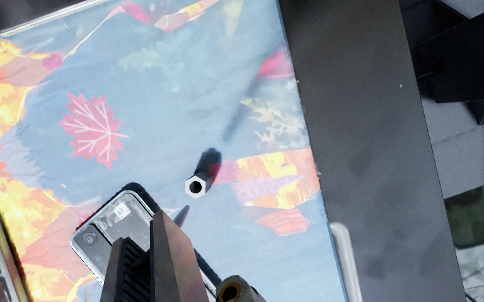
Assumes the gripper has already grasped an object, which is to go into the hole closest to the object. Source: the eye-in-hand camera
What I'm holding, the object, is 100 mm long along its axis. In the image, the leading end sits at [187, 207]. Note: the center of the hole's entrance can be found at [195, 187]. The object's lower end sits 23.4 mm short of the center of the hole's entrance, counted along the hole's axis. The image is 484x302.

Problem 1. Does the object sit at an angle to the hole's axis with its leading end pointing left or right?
Left

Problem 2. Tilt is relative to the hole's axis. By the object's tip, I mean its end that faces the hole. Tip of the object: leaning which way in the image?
Left

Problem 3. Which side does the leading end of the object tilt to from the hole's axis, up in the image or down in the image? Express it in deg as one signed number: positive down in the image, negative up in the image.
3

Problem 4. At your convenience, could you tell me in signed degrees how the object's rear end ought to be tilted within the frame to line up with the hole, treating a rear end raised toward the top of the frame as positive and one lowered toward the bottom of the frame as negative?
-3°

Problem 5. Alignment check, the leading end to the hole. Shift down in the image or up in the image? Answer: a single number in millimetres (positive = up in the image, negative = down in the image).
8.4
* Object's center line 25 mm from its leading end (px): [181, 217]
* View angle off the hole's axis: 18 degrees
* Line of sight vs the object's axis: 15 degrees
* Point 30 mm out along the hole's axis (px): [184, 197]
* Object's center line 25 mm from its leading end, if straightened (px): [175, 219]
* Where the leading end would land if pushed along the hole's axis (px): [195, 198]
